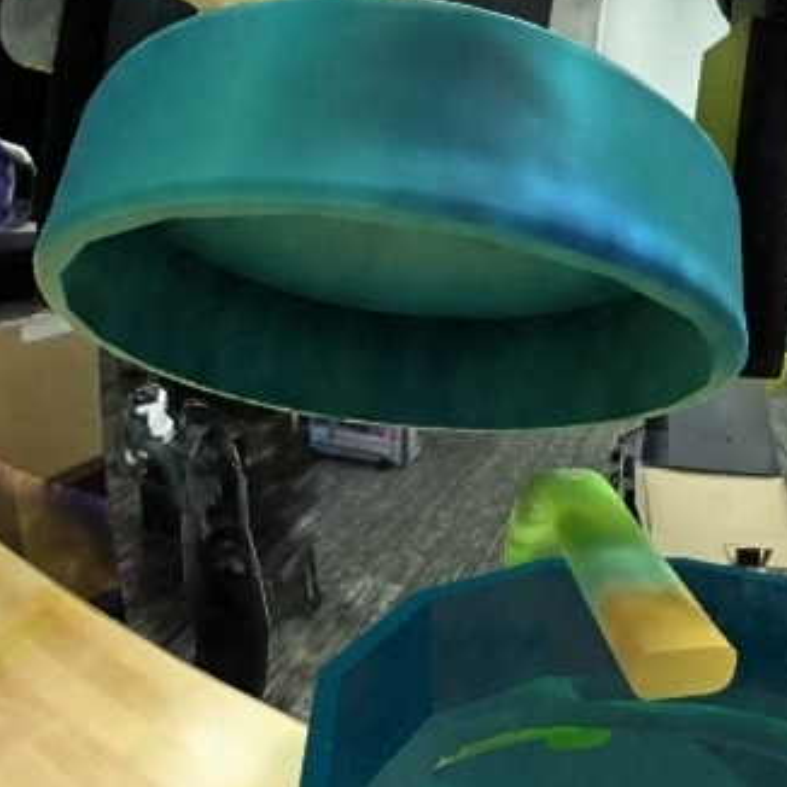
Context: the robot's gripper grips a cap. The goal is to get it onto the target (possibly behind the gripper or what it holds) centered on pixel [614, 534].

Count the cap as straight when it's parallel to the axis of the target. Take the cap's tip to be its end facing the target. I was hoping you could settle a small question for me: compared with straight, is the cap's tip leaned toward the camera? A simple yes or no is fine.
Yes
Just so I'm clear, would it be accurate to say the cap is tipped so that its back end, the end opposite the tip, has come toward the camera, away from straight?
No
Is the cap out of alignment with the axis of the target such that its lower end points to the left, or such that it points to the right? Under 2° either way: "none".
none
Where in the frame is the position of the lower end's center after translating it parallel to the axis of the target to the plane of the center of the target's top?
(379,522)
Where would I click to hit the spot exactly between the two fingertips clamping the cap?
(395,380)
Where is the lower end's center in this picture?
(383,367)
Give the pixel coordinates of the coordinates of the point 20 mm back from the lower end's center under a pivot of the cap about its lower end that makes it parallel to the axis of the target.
(399,158)
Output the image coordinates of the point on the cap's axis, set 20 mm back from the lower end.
(407,184)
